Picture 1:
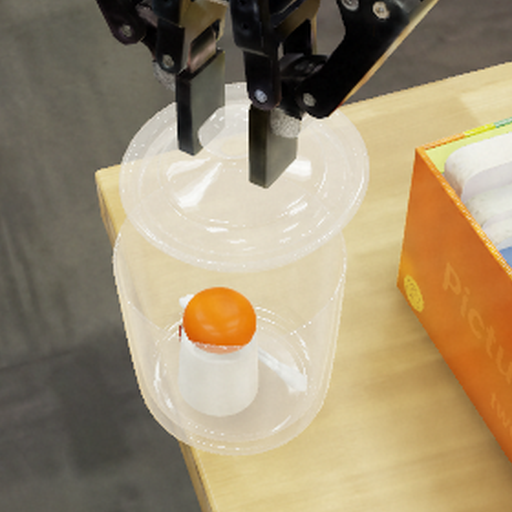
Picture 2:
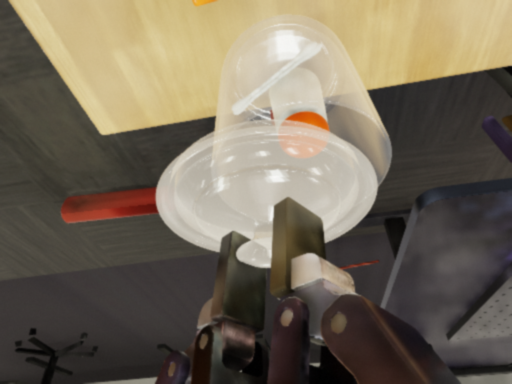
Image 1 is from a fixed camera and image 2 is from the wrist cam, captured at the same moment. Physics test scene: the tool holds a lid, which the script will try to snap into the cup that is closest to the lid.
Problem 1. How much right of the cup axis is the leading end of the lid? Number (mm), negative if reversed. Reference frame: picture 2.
-17

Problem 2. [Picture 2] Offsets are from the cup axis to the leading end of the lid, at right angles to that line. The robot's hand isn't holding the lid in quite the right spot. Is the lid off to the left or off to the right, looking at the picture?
It's off to the left.

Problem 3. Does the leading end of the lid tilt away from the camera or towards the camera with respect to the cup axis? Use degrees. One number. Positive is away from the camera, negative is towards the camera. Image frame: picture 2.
-4

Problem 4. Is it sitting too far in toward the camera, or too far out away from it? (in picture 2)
Too far in toward the camera

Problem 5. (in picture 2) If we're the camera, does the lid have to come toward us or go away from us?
away from us
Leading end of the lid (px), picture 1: x=242, y=187
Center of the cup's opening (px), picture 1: x=227, y=253
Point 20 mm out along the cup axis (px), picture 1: x=226, y=220
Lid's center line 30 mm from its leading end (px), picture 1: x=236, y=135
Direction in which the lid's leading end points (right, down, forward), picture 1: [0.24, 0.63, 0.74]
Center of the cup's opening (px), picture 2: x=300, y=174
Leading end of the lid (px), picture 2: x=265, y=188
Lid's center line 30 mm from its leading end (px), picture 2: x=270, y=248
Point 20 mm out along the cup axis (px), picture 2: x=305, y=206
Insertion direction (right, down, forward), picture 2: [-0.04, -0.77, 0.64]
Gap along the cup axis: 16 mm
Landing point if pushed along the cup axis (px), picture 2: x=263, y=163
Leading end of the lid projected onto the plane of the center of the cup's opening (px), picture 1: x=243, y=213

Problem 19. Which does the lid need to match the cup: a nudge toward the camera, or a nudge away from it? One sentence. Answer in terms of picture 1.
It needs a nudge toward the camera.

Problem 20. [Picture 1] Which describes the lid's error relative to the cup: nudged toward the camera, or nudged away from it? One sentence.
It's nudged away from the camera.
